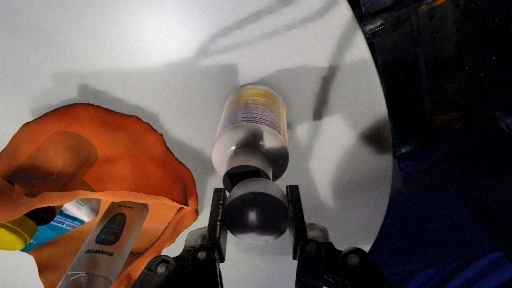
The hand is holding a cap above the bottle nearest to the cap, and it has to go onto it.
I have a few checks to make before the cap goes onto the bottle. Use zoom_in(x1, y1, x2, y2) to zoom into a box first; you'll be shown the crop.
zoom_in(190, 130, 330, 270)
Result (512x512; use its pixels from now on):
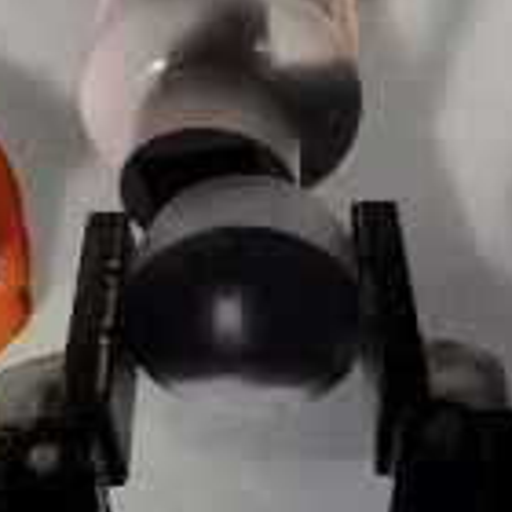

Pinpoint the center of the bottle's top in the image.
(208, 195)

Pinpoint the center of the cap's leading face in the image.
(247, 261)

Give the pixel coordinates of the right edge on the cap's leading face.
(350, 270)

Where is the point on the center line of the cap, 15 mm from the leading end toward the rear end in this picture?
(245, 320)

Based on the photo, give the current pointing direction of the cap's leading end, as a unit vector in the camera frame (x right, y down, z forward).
[0.03, -0.43, 0.90]

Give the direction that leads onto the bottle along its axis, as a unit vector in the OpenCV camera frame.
[0.06, -0.60, 0.80]

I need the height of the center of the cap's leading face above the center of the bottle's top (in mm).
7.9 mm

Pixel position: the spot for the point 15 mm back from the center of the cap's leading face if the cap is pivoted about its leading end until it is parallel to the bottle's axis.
(242, 333)

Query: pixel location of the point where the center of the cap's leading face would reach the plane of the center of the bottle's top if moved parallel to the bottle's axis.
(249, 227)

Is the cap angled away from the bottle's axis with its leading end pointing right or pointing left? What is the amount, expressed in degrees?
0°

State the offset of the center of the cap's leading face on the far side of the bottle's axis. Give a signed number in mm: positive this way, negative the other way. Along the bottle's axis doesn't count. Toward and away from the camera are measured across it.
+7.5

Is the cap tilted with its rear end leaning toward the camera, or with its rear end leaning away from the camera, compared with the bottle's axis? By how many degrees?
toward, 11°

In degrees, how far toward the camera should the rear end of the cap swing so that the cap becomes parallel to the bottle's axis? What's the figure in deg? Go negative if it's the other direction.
-11
